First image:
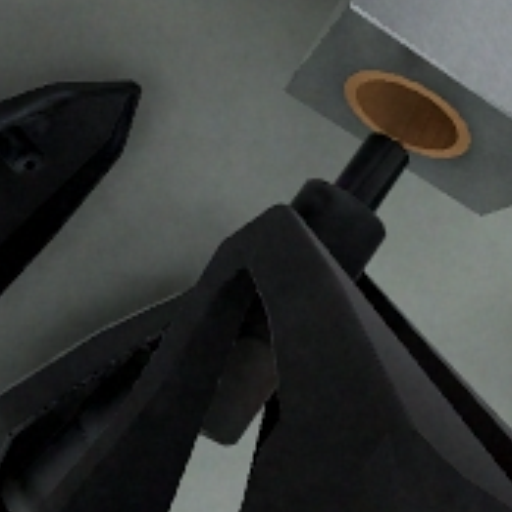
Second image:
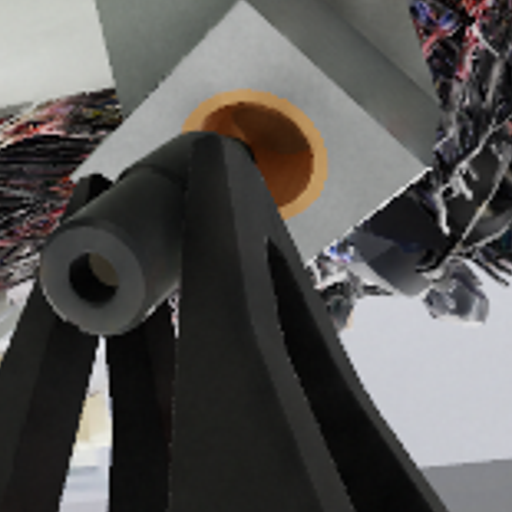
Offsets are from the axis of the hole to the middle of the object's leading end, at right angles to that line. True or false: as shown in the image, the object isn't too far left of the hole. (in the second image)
False

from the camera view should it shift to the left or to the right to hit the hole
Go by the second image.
to the right

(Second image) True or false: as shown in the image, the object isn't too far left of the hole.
False

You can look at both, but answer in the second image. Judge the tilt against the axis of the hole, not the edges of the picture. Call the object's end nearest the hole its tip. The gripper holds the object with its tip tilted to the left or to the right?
The tip is tilted to the right.

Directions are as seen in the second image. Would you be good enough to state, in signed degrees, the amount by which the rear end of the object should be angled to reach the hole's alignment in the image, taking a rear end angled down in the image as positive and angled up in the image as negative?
+9°

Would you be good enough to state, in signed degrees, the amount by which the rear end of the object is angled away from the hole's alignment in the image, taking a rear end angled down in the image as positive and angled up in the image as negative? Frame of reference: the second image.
-9°

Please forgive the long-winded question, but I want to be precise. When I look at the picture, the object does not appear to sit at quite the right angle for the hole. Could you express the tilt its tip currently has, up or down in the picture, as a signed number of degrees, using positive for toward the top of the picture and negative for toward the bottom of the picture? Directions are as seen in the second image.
-9°

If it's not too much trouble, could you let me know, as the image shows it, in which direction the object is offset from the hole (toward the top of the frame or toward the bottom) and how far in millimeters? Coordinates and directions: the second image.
Toward the top of the frame, 1.2 mm

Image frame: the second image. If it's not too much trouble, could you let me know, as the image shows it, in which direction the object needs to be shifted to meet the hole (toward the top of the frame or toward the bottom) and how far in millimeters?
Toward the bottom of the frame, 1.2 mm
